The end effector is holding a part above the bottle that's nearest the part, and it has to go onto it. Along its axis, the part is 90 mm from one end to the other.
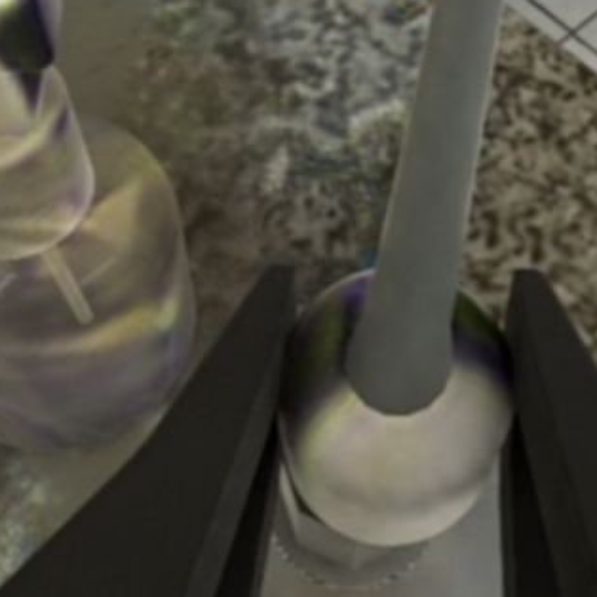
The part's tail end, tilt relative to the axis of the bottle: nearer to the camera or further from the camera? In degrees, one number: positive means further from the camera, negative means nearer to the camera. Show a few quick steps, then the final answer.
Bottom at (391, 428)
50 mm back along its center line: (412, 248)
If it were straight, that would be at (430, 211)
The difference has a component of 38.8 px nearer to the camera
At about 11.02 px/mm, that's 38.8 / 11.02 = 3.5 mm
Its tail end leans asin(3.5 / 50) = 4° that way, so its bottom points further from the camera
=> -4
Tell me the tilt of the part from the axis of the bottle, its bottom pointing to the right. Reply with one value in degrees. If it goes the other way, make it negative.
+1
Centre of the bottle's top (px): (359, 451)
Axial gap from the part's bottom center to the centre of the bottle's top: 9.7 mm
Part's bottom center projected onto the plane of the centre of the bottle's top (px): (386, 456)
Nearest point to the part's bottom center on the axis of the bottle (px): (362, 423)
